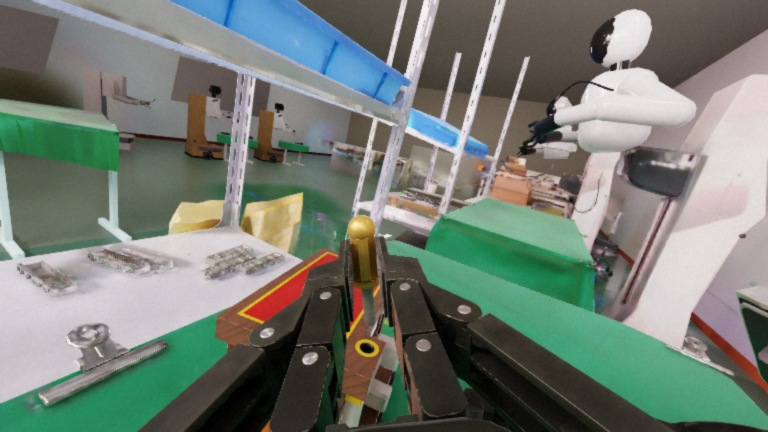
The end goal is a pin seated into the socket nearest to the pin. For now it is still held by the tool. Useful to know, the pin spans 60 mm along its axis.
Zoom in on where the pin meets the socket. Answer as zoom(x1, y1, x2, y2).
zoom(310, 260, 410, 360)
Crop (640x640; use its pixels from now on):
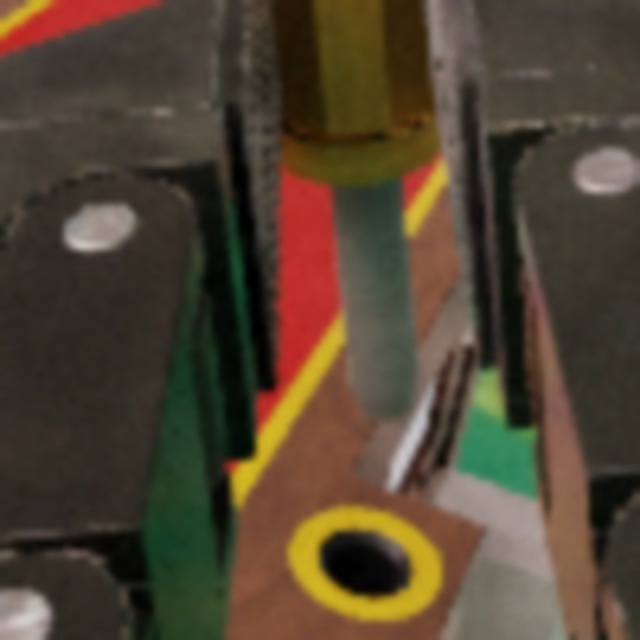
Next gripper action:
Tilt the pin's upper end 16° right, pivoting on its leading end. Shift the pin 1.2 mm right and 3.2 mm closer to the camera. Then push it straight in.
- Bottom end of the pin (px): [387, 409]
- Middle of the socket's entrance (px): [366, 562]
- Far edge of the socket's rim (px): [372, 533]
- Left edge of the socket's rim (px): [324, 551]
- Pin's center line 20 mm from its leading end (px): [366, 191]
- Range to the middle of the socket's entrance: 16.9 cm
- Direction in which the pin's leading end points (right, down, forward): [0.07, 0.97, 0.23]
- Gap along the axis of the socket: 12.5 mm
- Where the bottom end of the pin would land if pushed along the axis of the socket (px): [358, 533]
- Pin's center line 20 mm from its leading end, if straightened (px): [436, 199]
